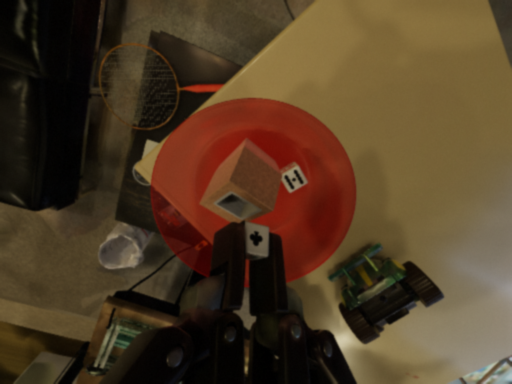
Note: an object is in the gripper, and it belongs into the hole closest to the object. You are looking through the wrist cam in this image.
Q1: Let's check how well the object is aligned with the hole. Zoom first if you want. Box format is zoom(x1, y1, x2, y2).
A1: zoom(190, 160, 310, 280)
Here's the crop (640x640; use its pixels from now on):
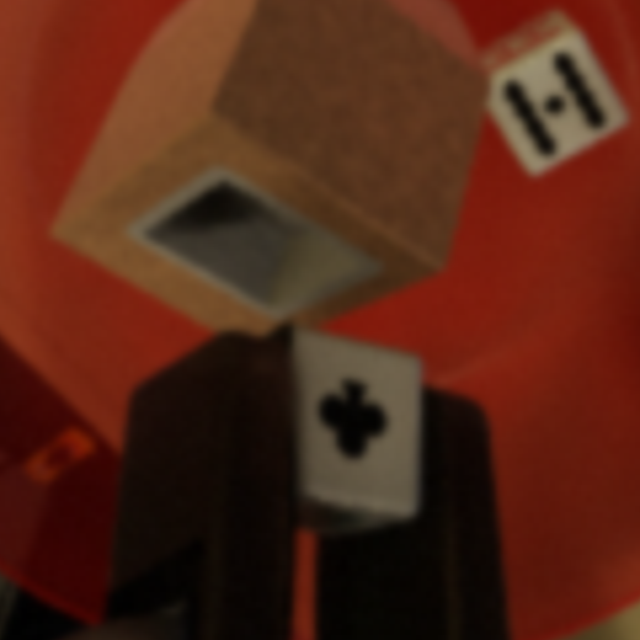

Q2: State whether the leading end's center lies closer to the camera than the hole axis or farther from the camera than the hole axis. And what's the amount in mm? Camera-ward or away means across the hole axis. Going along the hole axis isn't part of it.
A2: farther, 2.3 mm

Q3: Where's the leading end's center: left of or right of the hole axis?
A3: right

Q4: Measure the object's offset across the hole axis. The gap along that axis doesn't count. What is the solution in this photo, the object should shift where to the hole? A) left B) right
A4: A

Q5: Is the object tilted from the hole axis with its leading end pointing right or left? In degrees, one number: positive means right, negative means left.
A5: -12.2

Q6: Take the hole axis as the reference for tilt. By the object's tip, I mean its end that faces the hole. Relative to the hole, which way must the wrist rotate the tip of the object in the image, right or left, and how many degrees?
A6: Right, 12.2 degrees

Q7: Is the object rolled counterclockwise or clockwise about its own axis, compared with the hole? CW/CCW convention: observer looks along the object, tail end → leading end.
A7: counterclockwise

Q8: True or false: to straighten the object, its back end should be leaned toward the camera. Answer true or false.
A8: true

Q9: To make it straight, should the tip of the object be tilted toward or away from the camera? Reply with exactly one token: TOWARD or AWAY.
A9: AWAY

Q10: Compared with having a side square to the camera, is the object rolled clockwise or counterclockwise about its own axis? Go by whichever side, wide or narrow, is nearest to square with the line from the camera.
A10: clockwise

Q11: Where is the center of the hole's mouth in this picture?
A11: (250,249)

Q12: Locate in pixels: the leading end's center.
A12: (317,354)

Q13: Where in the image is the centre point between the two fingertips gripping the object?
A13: (309,397)

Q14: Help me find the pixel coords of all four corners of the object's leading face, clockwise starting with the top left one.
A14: (212,356), (285,315), (427,352), (343,388)

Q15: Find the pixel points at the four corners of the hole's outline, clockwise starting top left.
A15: (141,233), (227,176), (364,265), (269,311)

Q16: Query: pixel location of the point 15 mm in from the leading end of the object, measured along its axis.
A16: (303,506)

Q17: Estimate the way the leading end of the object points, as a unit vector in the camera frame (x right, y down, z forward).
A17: [0.07, -0.89, 0.45]

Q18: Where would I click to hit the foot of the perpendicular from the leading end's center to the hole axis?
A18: (226,312)

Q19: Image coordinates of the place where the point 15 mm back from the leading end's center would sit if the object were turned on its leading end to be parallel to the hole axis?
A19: (273,493)

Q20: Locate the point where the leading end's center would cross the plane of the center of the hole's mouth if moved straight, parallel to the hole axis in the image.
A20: (337,290)
